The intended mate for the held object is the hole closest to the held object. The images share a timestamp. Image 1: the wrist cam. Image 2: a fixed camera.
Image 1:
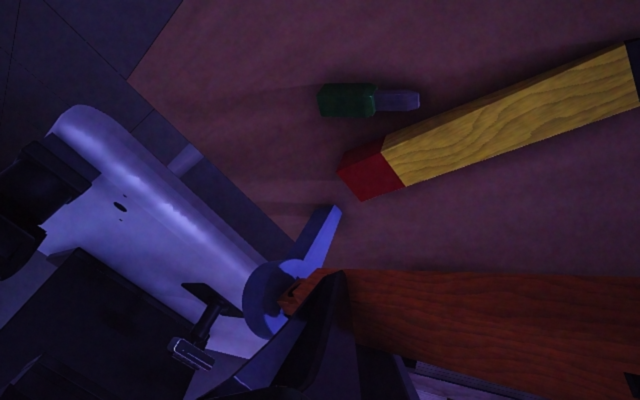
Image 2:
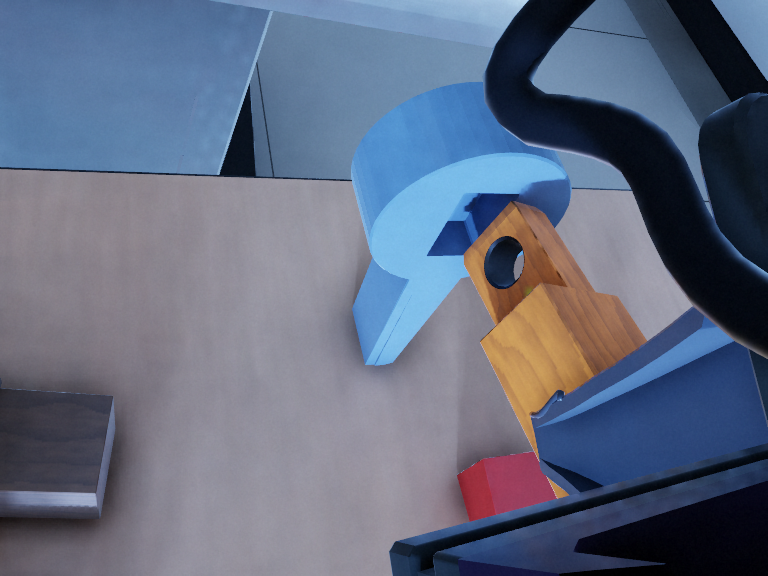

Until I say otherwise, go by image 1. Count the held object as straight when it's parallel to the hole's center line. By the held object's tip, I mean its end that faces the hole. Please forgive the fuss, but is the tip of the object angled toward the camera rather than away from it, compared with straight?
No

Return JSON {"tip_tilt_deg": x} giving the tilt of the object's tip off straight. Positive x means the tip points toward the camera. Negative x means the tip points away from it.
{"tip_tilt_deg": -7}

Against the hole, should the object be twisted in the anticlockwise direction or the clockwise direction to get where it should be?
anticlockwise

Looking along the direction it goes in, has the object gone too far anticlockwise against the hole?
No

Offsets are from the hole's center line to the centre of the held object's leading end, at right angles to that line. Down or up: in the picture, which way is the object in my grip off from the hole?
up

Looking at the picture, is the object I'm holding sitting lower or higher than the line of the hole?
higher

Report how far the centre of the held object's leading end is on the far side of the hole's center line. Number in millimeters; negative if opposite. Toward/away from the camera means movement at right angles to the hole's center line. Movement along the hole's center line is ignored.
-5.9
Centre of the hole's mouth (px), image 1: (296, 299)
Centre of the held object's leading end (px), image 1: (291, 295)
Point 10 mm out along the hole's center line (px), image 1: (307, 299)
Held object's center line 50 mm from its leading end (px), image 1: (346, 304)
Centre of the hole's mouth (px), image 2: (471, 226)
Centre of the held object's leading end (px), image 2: (498, 230)
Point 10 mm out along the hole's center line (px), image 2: (483, 261)
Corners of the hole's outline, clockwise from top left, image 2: (464, 192), (520, 193), (476, 255), (426, 256)
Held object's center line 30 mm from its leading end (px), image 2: (557, 332)
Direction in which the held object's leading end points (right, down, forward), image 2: [-0.32, -0.77, 0.56]
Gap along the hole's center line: 1.9 mm
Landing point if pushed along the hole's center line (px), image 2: (496, 224)
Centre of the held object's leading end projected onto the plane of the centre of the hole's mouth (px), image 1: (289, 295)
